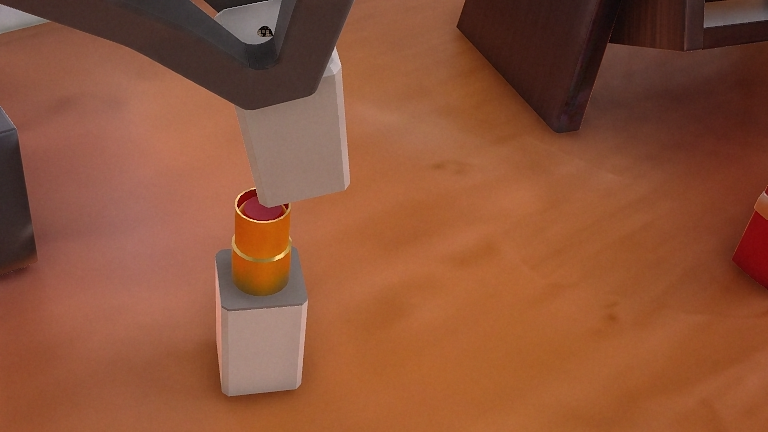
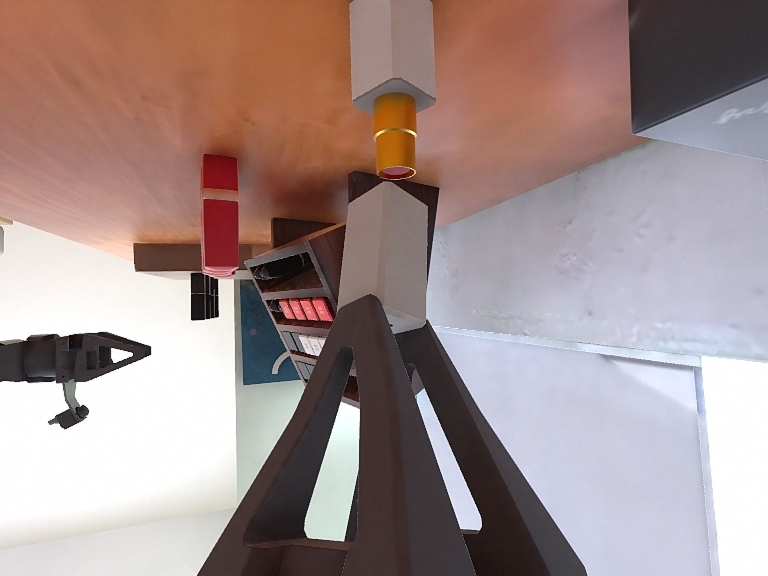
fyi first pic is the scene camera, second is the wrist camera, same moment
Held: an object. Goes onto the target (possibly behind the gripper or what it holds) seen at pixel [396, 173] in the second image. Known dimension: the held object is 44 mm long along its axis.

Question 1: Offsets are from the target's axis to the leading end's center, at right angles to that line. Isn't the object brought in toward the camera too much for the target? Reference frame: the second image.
No
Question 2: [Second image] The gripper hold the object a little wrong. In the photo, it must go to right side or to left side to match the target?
Right side
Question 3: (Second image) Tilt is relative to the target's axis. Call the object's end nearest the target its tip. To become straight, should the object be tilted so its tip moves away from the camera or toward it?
It should be tilted so its tip moves toward the camera.
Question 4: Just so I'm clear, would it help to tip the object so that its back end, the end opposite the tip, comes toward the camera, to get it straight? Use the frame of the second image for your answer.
No
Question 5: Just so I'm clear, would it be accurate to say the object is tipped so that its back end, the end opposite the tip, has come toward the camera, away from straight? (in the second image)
Yes
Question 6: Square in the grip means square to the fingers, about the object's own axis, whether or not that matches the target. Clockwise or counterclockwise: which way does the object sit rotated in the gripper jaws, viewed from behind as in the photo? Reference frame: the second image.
Counterclockwise
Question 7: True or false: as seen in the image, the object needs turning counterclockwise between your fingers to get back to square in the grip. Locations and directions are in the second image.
False
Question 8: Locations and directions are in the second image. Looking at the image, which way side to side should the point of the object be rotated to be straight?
Left
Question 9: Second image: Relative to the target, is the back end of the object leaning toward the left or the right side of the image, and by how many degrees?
Toward the left side, 4 degrees
